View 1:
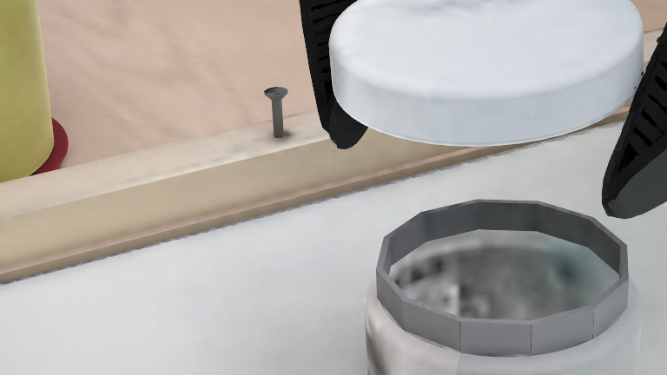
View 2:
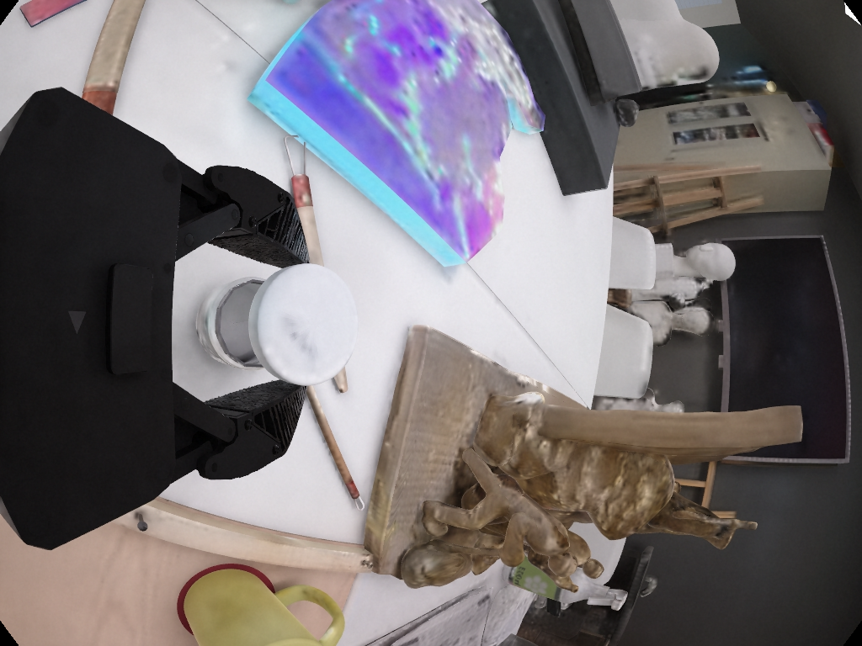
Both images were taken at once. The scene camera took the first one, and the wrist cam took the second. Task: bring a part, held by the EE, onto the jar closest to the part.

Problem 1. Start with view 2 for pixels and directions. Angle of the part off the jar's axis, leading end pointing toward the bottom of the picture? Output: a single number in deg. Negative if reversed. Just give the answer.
-1
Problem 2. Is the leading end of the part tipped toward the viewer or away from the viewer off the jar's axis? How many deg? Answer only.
4° toward
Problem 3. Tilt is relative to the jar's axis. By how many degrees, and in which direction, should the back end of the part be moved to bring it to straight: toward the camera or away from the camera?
4°, toward the camera
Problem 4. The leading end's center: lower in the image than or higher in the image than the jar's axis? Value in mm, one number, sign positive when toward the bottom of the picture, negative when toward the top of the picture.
0.5
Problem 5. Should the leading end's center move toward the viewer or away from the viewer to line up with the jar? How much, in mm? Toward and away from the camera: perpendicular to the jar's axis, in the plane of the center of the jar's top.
6.5 mm toward
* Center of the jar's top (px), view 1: (502, 256)
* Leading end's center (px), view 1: (486, 73)
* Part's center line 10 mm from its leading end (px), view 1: (483, 25)
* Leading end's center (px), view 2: (301, 324)
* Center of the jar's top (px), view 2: (259, 323)
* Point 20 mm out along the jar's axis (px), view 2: (272, 323)
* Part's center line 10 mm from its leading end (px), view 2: (312, 324)
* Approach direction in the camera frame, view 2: [-0.75, 0.00, 0.66]
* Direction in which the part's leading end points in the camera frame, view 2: [-0.79, -0.01, 0.62]
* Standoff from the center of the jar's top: 43.8 mm
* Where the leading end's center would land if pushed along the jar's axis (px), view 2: (268, 324)
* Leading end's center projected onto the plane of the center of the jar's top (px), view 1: (485, 269)
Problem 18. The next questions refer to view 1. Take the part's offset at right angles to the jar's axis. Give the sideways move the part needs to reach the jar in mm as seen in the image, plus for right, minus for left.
+3.5 mm
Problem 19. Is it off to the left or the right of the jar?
left
